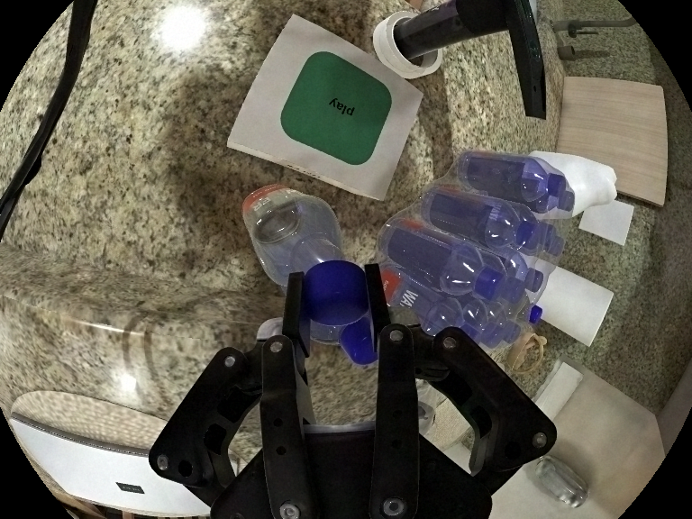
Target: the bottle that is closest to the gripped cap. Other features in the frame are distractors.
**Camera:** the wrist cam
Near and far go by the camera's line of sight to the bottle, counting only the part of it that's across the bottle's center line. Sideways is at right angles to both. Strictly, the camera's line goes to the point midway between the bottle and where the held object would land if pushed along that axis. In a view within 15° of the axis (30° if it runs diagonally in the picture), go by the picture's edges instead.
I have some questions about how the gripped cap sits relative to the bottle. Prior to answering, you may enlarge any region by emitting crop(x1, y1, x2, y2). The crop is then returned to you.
crop(290, 230, 390, 330)
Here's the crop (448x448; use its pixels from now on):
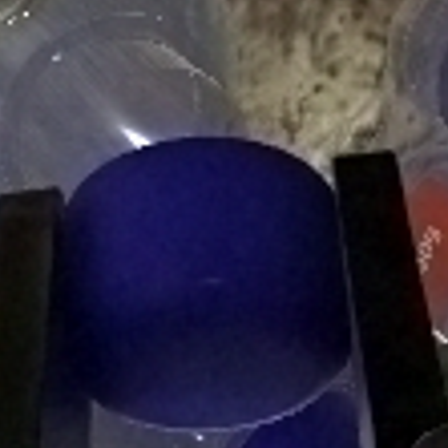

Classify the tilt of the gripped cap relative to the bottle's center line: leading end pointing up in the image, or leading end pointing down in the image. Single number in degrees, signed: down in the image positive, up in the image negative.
-32

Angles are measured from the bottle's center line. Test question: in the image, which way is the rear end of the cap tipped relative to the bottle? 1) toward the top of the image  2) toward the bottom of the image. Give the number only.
2

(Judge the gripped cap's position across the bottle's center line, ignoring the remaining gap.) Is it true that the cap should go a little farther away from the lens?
No

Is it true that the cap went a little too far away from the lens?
Yes

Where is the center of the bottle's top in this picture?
(157, 171)

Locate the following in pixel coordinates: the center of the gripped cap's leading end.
(200, 224)

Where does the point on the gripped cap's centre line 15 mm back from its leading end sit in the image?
(208, 339)

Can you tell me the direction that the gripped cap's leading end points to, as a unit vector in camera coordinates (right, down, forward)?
[-0.08, -0.75, 0.65]

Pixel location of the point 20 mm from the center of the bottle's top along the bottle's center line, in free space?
(228, 240)

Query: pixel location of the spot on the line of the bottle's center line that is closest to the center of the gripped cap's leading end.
(195, 208)

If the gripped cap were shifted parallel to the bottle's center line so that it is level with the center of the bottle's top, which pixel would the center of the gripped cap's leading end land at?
(162, 186)
